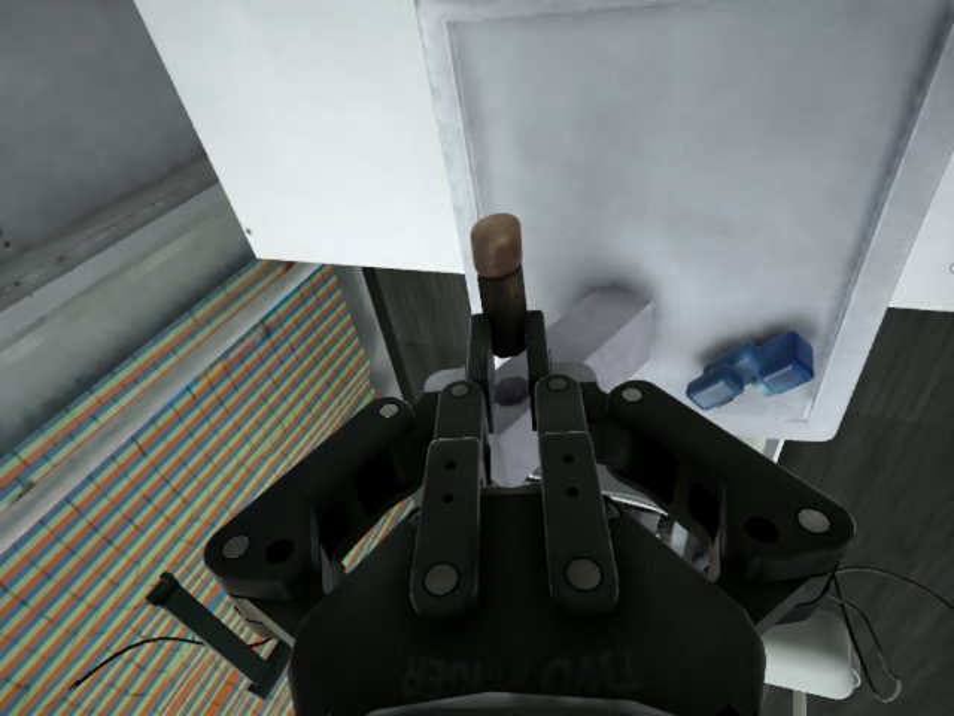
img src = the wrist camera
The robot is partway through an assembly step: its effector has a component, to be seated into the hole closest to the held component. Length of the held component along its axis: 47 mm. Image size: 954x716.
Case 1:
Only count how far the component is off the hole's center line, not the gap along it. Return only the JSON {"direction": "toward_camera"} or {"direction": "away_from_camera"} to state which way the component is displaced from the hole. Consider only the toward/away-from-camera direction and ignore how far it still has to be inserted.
{"direction": "toward_camera"}
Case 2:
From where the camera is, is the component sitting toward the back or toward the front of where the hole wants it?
front
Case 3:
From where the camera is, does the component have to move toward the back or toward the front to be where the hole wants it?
back
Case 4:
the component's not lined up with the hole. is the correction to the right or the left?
to the left
